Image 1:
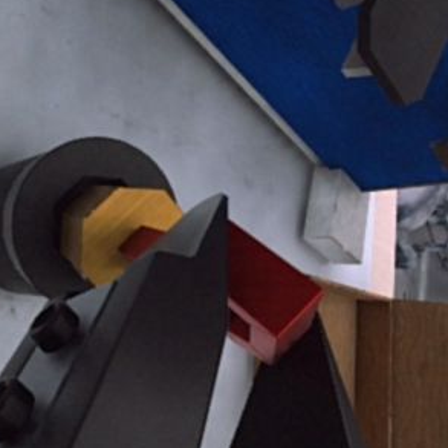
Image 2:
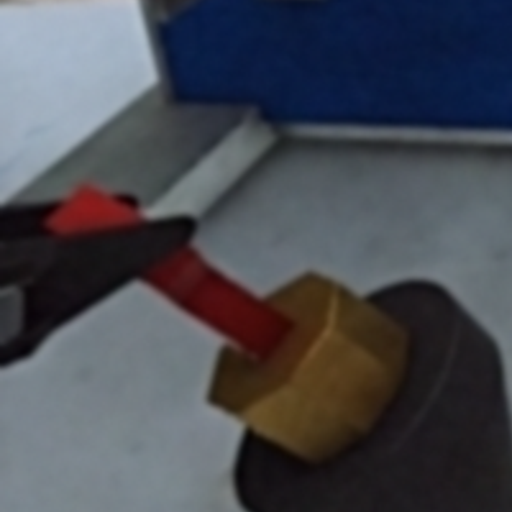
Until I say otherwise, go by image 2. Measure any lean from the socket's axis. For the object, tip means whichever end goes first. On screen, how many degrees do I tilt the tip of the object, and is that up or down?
4.7°, down
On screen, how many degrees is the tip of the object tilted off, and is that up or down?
4.7°, up
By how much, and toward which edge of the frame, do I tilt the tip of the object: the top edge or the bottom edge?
4.7° toward the bottom edge
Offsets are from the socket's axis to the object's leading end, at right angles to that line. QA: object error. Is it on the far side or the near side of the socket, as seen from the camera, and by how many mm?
Near side, 4 mm
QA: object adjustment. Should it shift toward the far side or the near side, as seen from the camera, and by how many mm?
Far side, 4 mm
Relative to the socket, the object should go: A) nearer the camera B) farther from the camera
B
